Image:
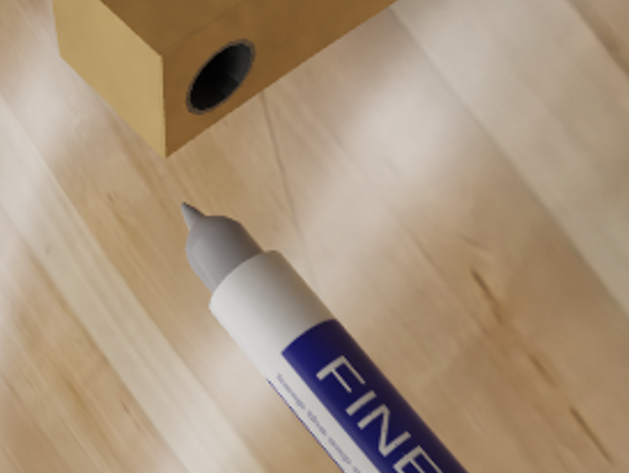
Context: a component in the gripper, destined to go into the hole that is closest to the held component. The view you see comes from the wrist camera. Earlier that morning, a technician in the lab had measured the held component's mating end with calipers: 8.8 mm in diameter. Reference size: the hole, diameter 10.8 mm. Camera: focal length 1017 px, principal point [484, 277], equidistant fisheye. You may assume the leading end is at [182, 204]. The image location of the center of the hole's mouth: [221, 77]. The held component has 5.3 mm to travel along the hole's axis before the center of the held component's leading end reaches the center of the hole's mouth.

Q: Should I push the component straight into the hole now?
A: Not yet. Swing the component's rear end 6° up in the image and 4° away from the camera, pivoting on its leading end. Move the component 16 mm up in the image and 7 mm towards the camera. Then push it straight in.
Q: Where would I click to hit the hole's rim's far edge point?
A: [233, 91]
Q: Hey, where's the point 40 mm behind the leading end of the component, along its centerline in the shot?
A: [369, 431]
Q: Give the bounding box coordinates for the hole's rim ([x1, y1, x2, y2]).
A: [189, 44, 251, 109]
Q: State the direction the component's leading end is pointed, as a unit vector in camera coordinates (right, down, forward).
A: [-0.66, -0.71, 0.25]
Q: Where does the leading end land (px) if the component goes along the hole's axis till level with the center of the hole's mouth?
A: [157, 179]
